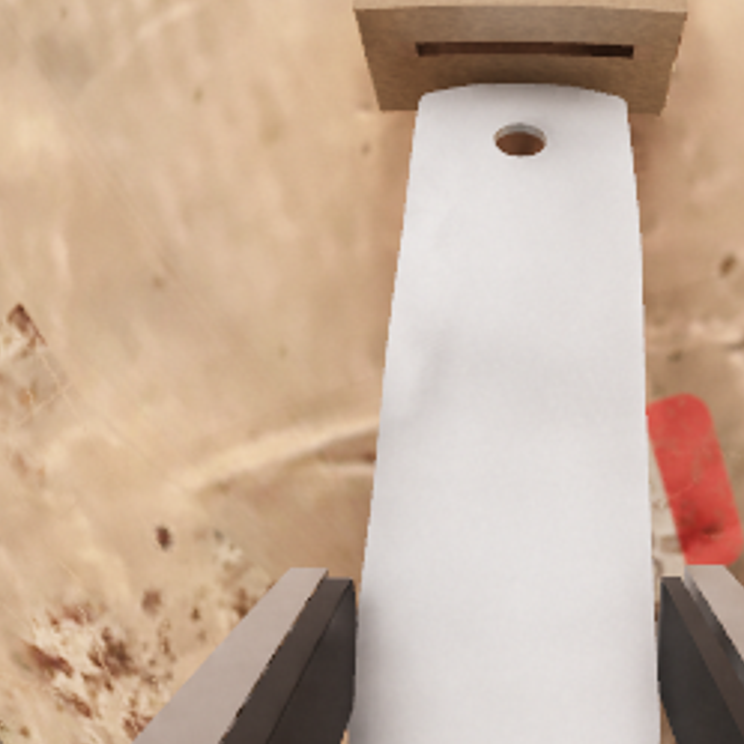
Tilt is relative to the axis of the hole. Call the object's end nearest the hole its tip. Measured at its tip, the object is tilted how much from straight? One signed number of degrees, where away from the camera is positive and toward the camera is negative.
+13°
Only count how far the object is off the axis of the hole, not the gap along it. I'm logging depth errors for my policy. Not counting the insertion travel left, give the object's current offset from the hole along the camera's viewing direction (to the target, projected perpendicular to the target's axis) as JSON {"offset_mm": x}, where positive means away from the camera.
{"offset_mm": 6.8}
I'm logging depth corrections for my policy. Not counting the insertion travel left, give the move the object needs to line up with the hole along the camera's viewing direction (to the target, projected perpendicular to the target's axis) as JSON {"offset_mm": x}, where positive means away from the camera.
{"offset_mm": -6.8}
